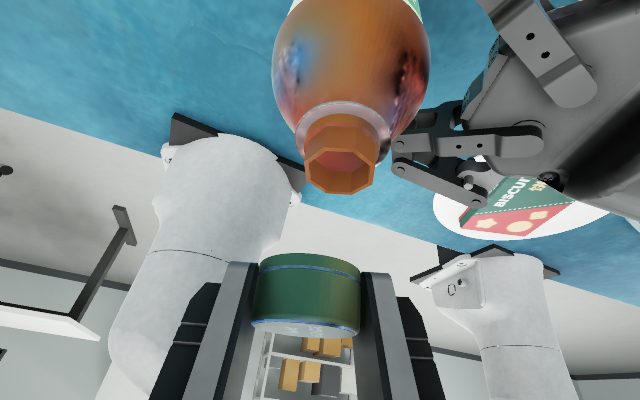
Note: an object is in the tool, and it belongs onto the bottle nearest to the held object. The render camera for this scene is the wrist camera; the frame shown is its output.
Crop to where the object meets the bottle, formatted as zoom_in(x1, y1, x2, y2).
zoom_in(200, 60, 540, 400)
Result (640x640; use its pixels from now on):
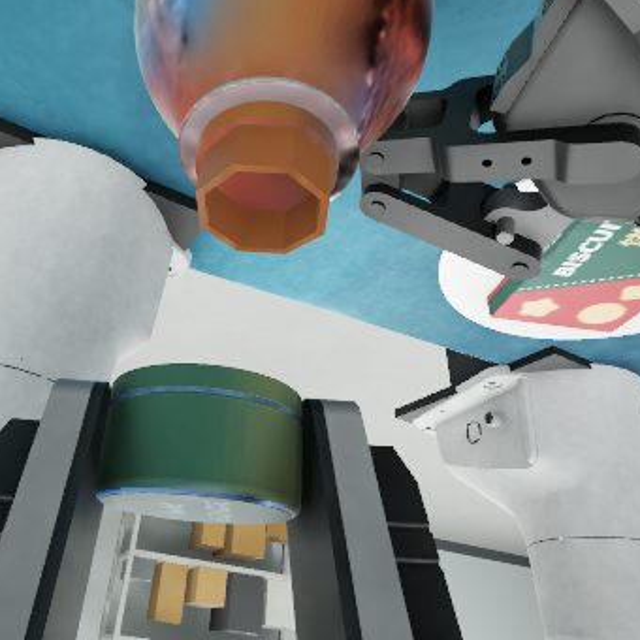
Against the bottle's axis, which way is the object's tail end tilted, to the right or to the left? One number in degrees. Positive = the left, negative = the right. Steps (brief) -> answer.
Leading end at [207, 398]
10 mm back along its center line: [200, 467]
If it were straight, that would be at [198, 465]
The difference has a component of 2.2 px to the right
At about 7.11 px/mm, that's 2.2 / 7.11 = 0.3 mm
Its tail end leans asin(0.3 / 10) = 2° that way, so its leading end points to the left
=> -2
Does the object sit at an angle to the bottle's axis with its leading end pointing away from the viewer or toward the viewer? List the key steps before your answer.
If it were straight, the object would be seen about 68° from end-on
It's seen about 72° from end-on
Its tail end leans 72 - 68 = 4° away from the viewer, so its leading end points toward the viewer
=> Toward
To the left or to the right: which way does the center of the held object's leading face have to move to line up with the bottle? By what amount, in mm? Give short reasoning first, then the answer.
Leading end at [207, 398], bottle at [261, 213]
Gap along the axis ≈ 29.3 mm
Pushed straight on, it lands at [227, 245]
Its miss has a component of 30.6 px to the left
Scale that way ≈ 5.72 px/mm
Offset = 30.6 / 5.72 = 5.3 mm
=> Right, 5.3 mm
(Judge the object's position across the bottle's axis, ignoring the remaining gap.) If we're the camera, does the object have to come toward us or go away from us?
toward us
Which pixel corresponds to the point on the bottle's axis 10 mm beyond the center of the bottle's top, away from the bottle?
[257, 261]
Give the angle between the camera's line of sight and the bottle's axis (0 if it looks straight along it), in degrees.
49°
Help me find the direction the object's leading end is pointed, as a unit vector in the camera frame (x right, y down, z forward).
[0.08, -0.85, 0.52]
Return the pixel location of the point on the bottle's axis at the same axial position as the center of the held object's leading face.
[247, 375]
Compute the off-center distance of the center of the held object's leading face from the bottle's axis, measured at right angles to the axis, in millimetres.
11.1 mm
